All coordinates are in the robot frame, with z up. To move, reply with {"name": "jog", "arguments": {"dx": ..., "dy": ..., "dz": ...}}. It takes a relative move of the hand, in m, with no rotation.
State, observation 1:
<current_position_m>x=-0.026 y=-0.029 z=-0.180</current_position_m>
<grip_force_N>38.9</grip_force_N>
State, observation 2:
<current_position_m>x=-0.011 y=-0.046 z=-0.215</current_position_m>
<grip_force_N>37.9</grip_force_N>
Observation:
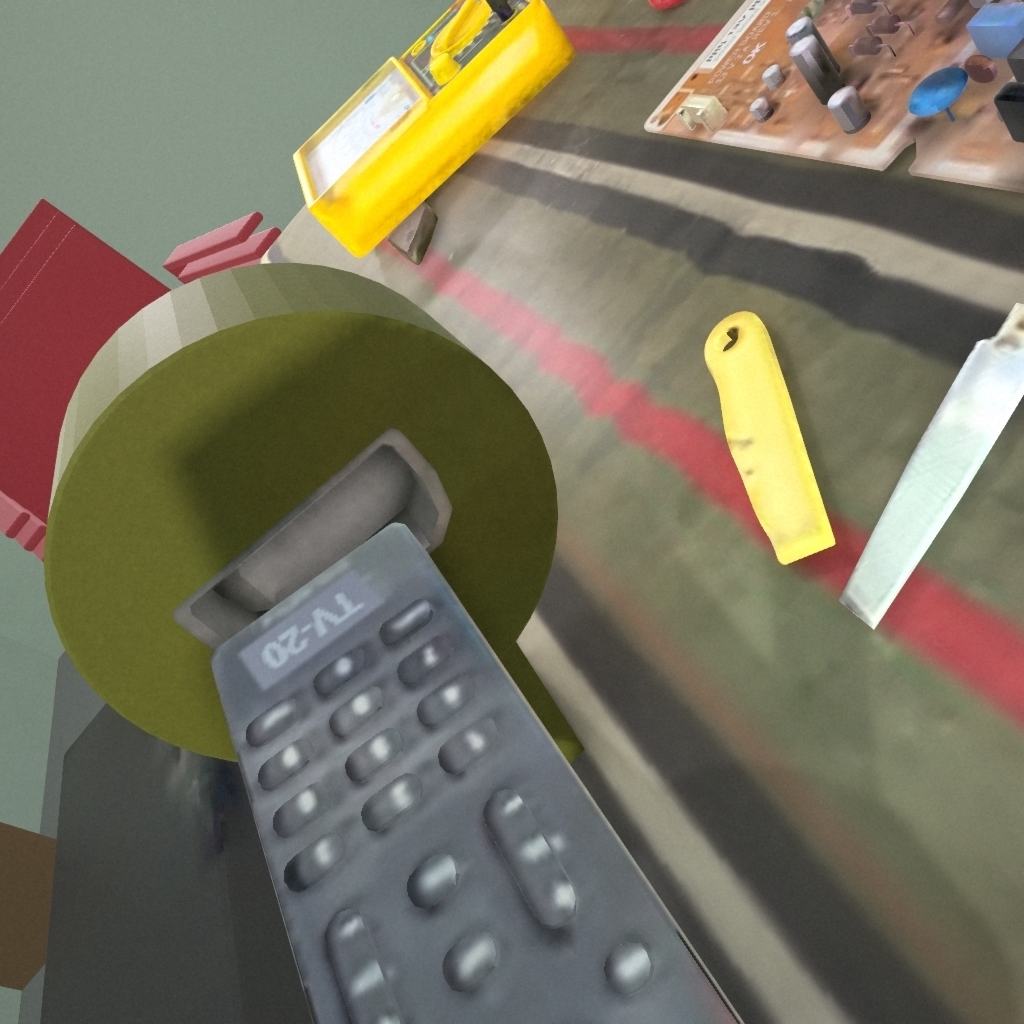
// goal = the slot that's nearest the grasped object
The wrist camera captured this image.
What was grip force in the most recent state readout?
37.9 N
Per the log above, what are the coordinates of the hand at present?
x=-0.011 y=-0.046 z=-0.215
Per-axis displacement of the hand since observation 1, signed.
x=0.015 y=-0.017 z=-0.035
